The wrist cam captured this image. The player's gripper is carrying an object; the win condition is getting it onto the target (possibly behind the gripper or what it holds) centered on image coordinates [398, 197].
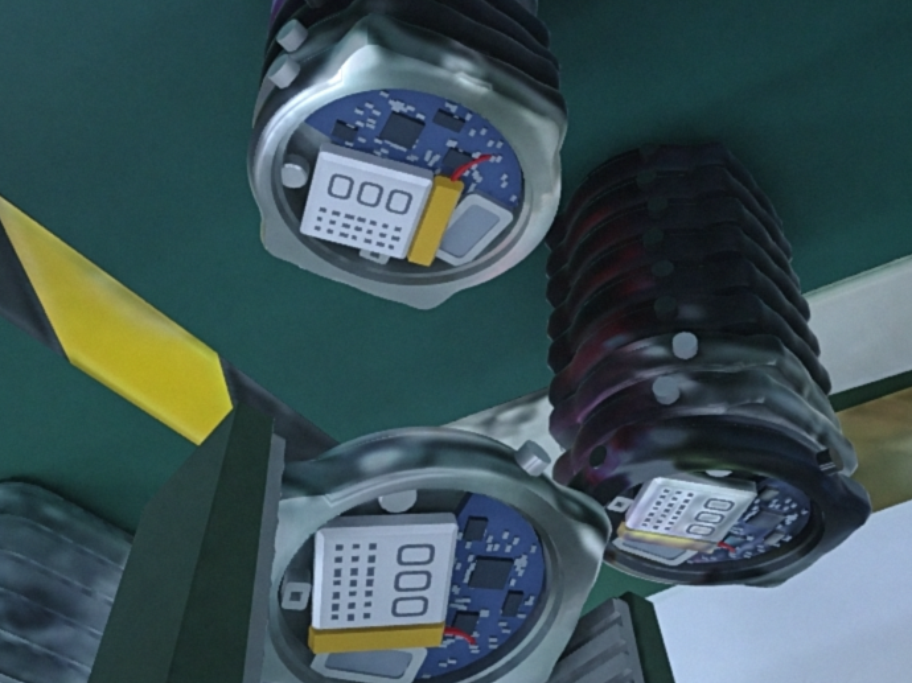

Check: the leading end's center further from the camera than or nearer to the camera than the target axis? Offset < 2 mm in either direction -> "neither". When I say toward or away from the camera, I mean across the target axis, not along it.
further
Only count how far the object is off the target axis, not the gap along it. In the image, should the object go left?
Yes
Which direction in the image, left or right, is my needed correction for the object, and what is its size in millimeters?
Left, 8 mm
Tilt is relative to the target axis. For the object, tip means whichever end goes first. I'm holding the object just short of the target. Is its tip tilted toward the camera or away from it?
Away from the camera.
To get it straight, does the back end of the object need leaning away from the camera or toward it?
Away from the camera
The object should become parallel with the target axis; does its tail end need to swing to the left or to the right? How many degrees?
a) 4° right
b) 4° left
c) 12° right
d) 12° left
d
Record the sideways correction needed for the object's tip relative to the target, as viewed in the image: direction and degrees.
Right, 12°
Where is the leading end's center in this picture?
(407, 554)
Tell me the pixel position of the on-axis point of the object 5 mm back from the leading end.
(413, 580)
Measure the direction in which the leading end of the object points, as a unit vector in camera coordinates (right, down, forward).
[-0.16, -0.50, 0.85]
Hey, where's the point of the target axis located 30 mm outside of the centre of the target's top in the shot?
(372, 361)
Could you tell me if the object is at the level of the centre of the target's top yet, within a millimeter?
no
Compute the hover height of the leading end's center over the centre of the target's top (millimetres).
44
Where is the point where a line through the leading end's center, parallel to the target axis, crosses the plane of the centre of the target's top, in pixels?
(435, 308)
